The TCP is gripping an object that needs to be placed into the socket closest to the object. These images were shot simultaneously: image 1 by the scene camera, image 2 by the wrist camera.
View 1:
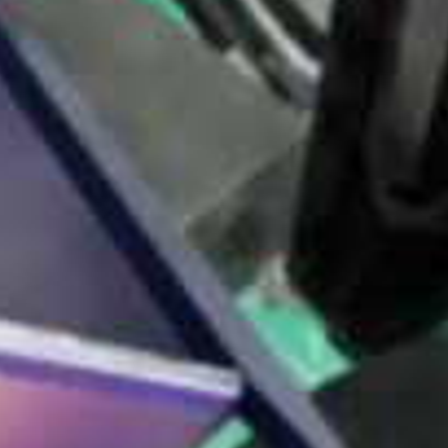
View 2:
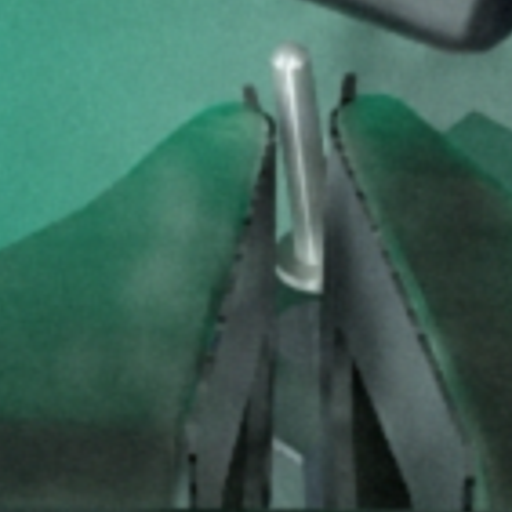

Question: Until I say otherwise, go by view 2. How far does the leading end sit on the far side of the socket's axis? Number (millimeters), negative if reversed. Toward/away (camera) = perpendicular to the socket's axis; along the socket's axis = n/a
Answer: 1.6

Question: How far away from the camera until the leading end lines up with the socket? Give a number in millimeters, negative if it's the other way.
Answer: -1.6
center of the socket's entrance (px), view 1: [247, 232]
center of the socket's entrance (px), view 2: [320, 332]
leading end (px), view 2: [320, 274]
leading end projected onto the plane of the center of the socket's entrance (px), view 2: [323, 316]
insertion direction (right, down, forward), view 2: [0.05, 0.86, 0.51]
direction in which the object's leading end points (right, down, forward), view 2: [0.11, 0.84, 0.53]

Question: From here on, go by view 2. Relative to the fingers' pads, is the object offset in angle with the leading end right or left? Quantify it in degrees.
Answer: 7° right
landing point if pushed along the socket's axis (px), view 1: [237, 247]

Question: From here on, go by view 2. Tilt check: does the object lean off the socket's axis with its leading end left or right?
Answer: right
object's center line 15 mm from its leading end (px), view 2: [296, 102]
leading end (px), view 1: [267, 270]
